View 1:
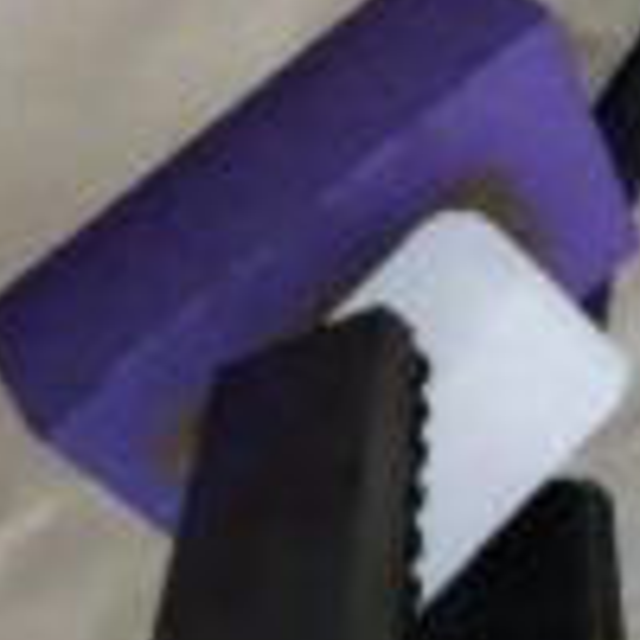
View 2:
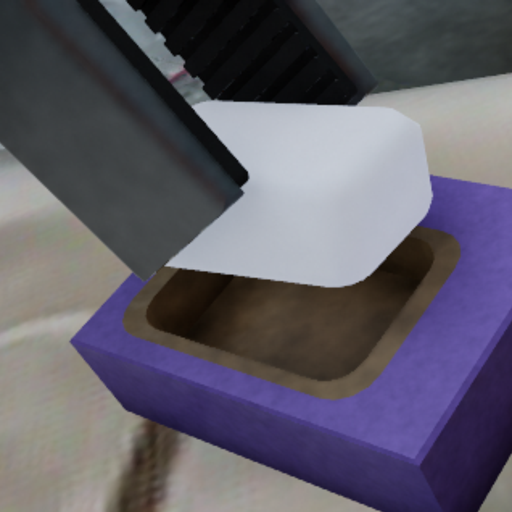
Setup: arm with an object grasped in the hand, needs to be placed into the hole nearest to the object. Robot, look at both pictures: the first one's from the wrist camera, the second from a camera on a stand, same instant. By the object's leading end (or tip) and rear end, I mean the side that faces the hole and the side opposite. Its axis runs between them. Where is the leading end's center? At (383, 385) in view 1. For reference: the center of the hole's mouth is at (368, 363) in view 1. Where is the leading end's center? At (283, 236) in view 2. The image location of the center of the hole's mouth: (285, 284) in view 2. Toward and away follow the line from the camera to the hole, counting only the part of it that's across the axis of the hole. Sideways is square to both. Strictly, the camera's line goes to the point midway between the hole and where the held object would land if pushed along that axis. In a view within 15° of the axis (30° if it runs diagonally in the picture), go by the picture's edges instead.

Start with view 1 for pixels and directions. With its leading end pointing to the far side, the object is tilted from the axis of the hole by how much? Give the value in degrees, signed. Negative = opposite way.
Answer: 15.8
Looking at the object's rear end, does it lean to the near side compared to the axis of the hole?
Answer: yes
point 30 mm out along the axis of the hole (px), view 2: (193, 119)
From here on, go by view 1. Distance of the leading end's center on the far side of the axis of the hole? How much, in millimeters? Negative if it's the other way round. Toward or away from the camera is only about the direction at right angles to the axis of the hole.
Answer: -3.8
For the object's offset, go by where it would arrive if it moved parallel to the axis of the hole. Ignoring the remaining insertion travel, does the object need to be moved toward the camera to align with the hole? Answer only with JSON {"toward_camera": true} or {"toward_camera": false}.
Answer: {"toward_camera": false}
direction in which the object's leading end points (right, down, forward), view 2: [0.14, 0.85, 0.51]
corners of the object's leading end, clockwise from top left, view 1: (446, 189), (570, 314), (326, 565), (178, 463)
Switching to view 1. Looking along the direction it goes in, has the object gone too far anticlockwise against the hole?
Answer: Yes
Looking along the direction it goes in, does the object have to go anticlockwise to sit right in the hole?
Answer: No
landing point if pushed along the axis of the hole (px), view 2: (299, 265)
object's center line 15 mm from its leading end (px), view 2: (258, 139)
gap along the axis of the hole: 5.9 mm
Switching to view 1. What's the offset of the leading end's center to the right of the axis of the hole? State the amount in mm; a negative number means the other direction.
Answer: -0.3
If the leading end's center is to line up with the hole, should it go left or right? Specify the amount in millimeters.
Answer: right, 0.3 mm
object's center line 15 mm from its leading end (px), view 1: (448, 467)
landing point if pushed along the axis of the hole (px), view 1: (354, 349)
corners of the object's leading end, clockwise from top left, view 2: (123, 266), (225, 188), (441, 207), (357, 297)
